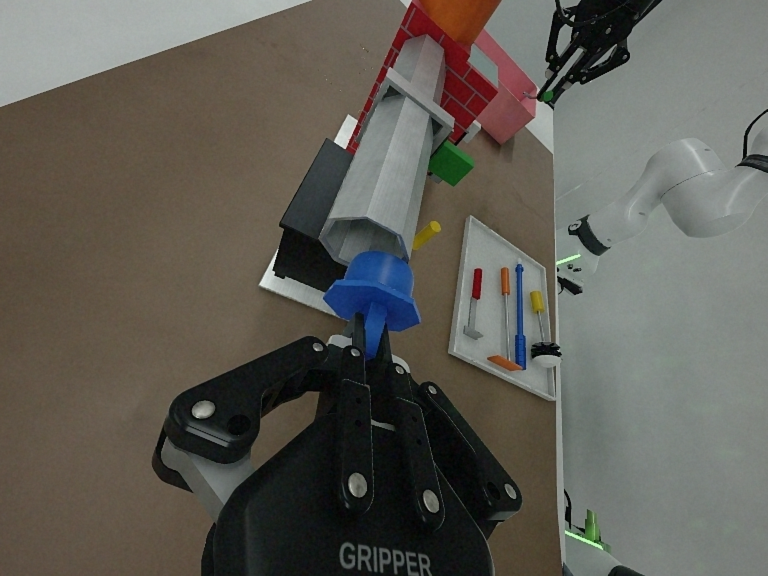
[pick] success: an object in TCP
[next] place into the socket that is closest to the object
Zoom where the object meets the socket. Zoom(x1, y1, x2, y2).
zoom(300, 170, 480, 350)
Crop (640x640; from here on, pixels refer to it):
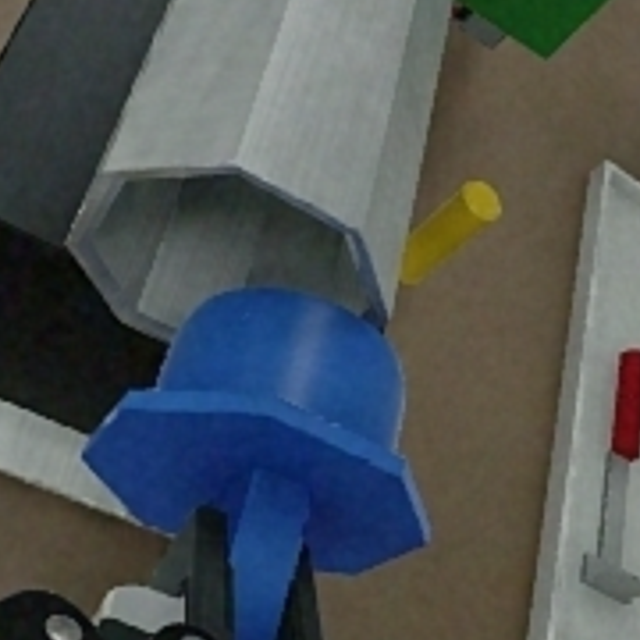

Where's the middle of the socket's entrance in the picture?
[227, 282]

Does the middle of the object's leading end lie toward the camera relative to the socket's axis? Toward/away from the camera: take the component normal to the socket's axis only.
No

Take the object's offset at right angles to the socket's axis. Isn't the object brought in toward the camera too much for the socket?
No

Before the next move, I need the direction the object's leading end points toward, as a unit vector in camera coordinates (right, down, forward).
[0.22, -0.84, 0.50]

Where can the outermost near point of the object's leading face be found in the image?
[315, 294]

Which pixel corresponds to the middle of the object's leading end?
[292, 359]

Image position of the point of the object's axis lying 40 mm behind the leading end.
[243, 536]

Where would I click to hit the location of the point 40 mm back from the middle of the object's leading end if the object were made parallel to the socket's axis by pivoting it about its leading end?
[246, 538]

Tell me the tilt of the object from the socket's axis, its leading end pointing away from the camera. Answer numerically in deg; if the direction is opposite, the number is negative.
1

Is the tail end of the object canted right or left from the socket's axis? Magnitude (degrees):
Left, 1°

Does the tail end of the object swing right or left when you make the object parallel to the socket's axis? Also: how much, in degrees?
Right, 1°

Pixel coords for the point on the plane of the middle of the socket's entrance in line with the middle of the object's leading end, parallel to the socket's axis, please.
[293, 354]

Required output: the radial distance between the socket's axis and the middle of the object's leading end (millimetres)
24.0 mm
